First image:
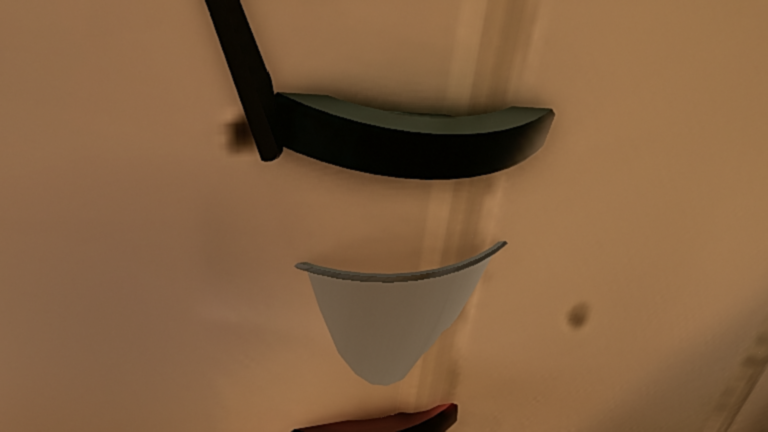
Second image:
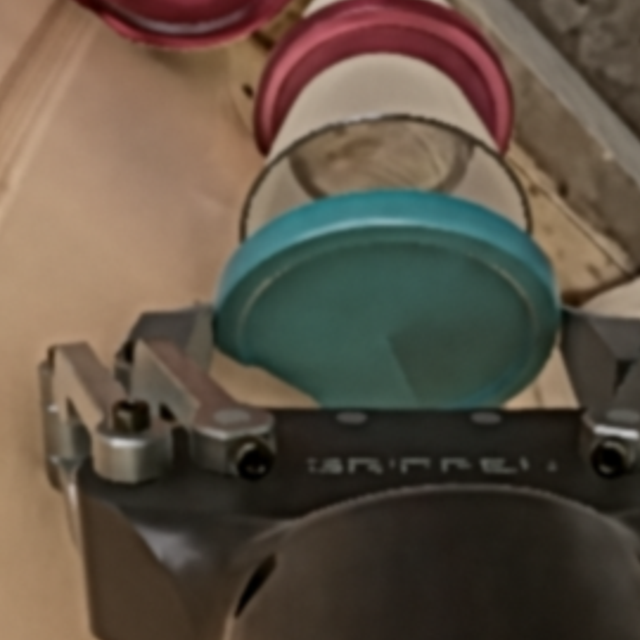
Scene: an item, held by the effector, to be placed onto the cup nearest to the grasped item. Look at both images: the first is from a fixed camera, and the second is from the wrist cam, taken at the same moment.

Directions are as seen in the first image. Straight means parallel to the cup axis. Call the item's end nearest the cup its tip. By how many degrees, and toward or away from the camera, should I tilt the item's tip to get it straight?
4 degrees, toward the camera.
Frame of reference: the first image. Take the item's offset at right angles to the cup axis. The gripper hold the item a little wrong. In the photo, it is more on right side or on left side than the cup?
Left side
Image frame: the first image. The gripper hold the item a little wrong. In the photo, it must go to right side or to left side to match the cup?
Right side
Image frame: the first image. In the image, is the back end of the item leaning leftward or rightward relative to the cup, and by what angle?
Rightward, 8°
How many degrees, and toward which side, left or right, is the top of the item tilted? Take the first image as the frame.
8 degrees, right
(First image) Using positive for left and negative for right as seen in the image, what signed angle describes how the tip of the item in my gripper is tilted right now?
8°
